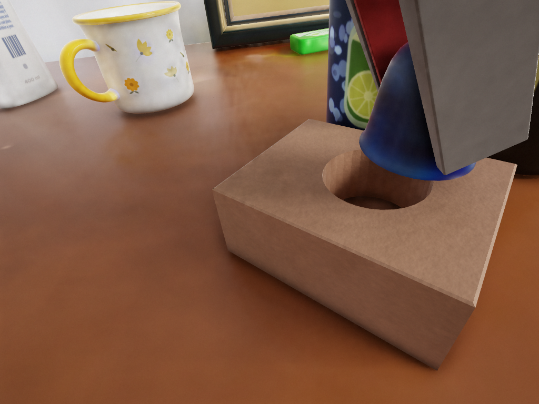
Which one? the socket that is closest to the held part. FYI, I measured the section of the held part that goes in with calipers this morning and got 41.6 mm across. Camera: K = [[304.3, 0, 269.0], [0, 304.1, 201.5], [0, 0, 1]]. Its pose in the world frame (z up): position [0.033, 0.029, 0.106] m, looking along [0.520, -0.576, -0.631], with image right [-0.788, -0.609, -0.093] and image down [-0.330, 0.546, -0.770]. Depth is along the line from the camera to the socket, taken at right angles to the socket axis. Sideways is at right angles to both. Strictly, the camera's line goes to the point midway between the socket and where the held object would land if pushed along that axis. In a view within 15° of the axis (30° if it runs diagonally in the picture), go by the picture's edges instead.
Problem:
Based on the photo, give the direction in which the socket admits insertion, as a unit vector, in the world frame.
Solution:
[0.00, 0.00, -1.00]

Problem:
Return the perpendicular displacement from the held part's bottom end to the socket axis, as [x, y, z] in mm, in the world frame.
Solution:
[13.2, 0.4, 0.0]

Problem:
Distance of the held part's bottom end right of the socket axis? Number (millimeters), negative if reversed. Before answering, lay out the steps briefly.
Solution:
Bottom at (415, 146), socket at (375, 175)
Gap along the axis ≈ 17.6 mm
Pushed straight in, it lands at (406, 183)
Its miss has a component of 31.9 px right
Scale that way ≈ 2.49 px/mm
Offset = 31.9 / 2.49 = 12.8 mm
Answer: 12.8

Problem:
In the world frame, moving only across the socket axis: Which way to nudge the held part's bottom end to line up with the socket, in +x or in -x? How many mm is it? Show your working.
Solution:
Move right ≈ -12.8 mm, along [-0.97, -0.26, 0.00]
Move away from the camera ≈ 3.0 mm, along [0.26, -0.97, 0.00]
x: -12.8 × -0.97 + 3.0 × 0.26 = 13.2 mm
Answer: +x, 13.2 mm

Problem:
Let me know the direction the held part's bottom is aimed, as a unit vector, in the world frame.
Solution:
[0.10, 0.00, -1.00]

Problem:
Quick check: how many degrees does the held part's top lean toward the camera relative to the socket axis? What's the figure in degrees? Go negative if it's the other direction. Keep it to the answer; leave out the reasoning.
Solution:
1

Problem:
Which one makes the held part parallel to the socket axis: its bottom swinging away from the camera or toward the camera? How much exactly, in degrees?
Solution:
toward, 1 degree

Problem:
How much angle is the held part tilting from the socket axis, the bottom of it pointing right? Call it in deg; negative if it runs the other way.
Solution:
-5

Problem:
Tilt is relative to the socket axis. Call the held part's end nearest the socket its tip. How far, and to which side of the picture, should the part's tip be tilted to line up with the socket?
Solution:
5° to the right

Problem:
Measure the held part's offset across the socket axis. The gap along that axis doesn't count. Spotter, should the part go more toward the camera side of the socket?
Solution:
No

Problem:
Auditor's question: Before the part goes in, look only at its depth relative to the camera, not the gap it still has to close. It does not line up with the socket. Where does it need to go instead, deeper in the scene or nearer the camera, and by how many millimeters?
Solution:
Deeper in the scene, 3.0 mm
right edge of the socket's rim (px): (433, 183)
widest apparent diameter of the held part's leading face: 119 px
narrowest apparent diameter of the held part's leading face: 56 px
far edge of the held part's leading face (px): (417, 121)
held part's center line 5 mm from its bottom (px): (419, 135)
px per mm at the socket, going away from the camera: 1.3
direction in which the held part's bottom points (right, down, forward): [0.01, 0.74, 0.68]
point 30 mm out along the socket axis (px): (385, 109)
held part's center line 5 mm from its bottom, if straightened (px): (417, 134)
